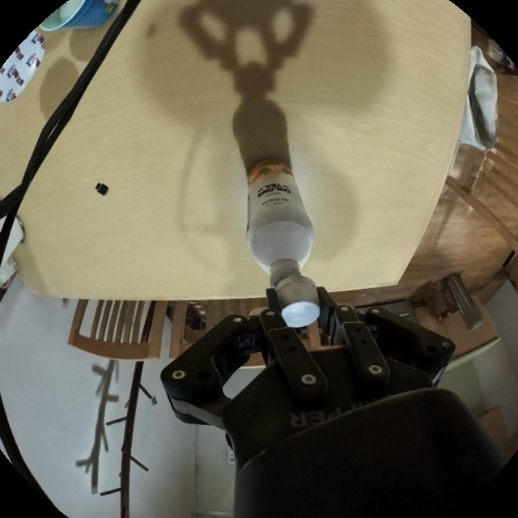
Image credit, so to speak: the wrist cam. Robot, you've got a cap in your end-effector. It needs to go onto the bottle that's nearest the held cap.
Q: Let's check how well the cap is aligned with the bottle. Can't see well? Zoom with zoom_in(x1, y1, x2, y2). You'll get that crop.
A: zoom_in(240, 260, 340, 360)
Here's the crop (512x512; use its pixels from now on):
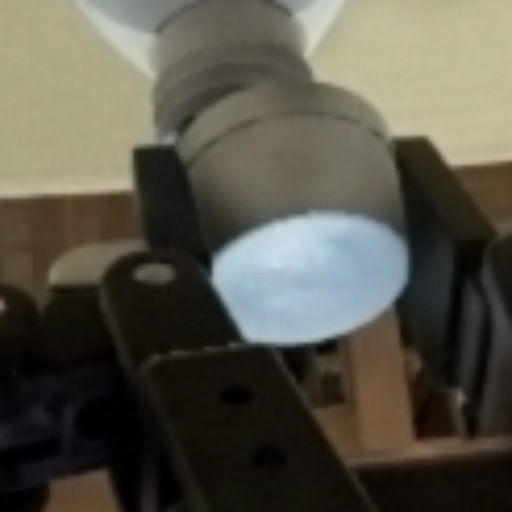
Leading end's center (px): (281, 162)
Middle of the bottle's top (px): (241, 150)
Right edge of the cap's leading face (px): (390, 142)
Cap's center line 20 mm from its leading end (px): (302, 266)
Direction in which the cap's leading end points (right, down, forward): [-0.02, -0.60, 0.80]
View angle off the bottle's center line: 54°
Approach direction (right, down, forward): [-0.02, -0.71, 0.70]
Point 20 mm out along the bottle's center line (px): (255, 258)
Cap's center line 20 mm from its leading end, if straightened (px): (299, 278)
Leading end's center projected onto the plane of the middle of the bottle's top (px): (275, 120)
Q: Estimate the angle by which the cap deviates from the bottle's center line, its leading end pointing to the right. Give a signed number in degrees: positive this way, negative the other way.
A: -2
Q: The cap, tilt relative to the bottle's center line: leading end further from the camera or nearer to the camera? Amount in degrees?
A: Further, 8°
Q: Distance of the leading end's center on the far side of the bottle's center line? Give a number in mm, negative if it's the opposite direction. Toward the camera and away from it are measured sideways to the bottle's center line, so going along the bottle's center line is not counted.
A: -6.5
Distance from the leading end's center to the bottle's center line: 8.7 mm
